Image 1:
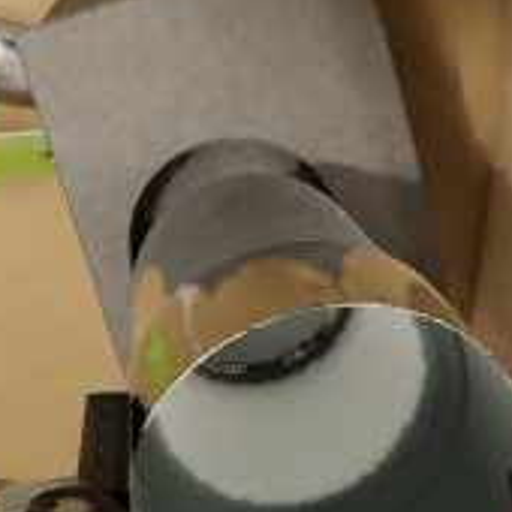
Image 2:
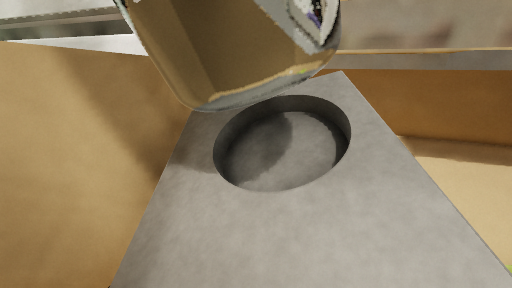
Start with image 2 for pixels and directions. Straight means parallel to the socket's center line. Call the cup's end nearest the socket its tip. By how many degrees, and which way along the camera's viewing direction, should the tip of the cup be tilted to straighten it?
10° away from the camera

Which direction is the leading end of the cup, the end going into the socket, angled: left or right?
right

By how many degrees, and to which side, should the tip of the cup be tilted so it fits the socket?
3° to the left

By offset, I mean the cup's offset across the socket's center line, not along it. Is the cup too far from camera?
Yes

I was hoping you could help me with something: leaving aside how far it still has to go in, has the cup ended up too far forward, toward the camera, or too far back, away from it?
back
